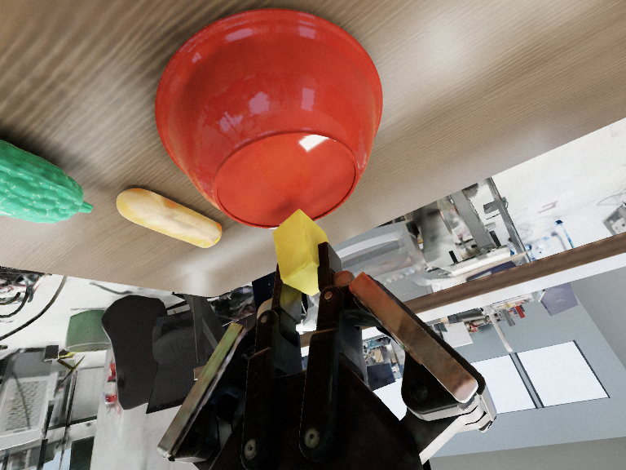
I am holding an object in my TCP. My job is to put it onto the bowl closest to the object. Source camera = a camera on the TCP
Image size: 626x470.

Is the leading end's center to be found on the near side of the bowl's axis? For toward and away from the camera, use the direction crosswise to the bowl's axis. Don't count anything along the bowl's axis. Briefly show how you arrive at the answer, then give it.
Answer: Leading end at [300, 232], bowl at [288, 189]
Gap along the axis ≈ 21.9 mm
Pushed straight on, it lands at [294, 206]
Its miss has a component of 17.7 px to the far side
Scale that way ≈ 0.84 px/mm
Offset = 17.7 / 0.84 = 21.1 mm
Answer: No
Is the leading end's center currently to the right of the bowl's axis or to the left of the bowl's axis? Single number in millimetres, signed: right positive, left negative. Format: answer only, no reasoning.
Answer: 1.4
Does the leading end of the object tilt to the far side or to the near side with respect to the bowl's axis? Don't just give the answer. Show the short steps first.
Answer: If it were straight, the object would be seen about 62° from end-on
It's seen about 58° from end-on
Its tail end leans 62 - 58 = 4° to the near side, so its leading end points to the far side
Answer: Far side
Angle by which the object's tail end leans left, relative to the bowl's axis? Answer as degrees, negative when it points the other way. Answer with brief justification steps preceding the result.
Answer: Leading end at [300, 232]
30 mm back along its center line: [309, 270]
If it were straight, that would be at [308, 272]
The difference has a component of 0.5 px right
At about 1.55 px/mm, that's 0.5 / 1.55 = 0.3 mm
Its tail end leans asin(0.3 / 30) = 1° that way, so its leading end points left
Answer: -1
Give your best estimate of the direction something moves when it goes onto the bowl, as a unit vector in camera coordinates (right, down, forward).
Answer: [-0.21, -0.87, 0.45]
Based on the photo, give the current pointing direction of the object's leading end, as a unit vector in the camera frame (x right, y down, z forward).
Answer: [-0.22, -0.83, 0.51]
